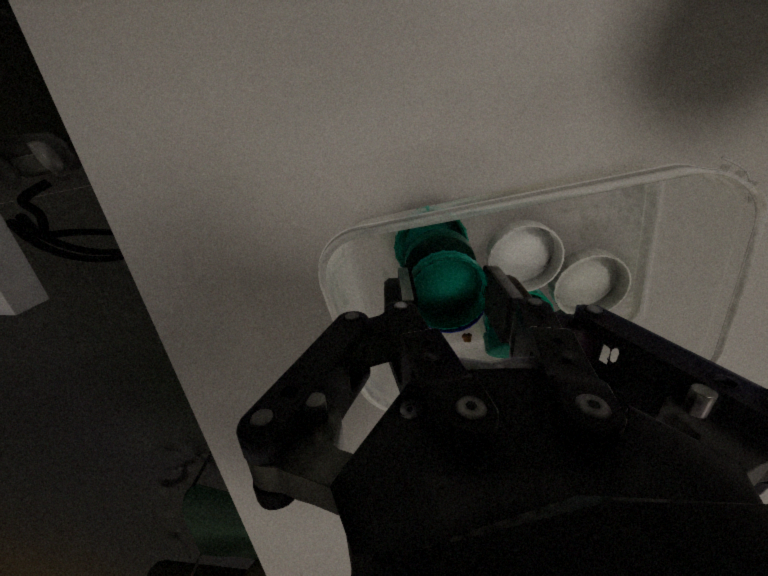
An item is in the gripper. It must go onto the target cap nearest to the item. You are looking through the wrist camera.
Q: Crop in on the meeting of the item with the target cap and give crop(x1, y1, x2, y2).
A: crop(380, 220, 520, 360)
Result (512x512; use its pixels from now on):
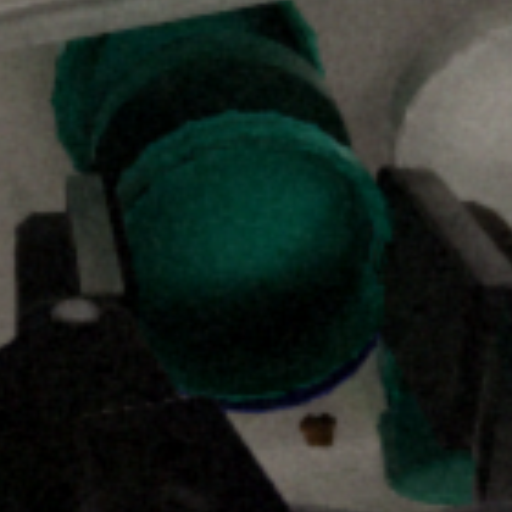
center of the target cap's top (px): (221, 182)
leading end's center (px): (236, 237)
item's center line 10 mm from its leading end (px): (248, 270)
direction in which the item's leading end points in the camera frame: [0.00, -0.45, 0.89]
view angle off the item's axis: 28°
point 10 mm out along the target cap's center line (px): (226, 213)
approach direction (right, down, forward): [0.08, -0.47, 0.88]
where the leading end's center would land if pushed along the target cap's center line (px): (233, 224)
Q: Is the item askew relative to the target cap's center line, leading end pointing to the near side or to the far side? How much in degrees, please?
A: 0°
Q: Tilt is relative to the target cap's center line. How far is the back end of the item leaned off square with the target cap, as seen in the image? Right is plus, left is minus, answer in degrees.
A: 5°
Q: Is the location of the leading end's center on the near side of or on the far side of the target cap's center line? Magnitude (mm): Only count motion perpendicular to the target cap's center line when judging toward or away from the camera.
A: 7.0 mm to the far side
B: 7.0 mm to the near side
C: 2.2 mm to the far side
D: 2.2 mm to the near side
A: A
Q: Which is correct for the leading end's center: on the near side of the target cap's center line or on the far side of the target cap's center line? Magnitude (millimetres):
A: 7.0 mm to the far side
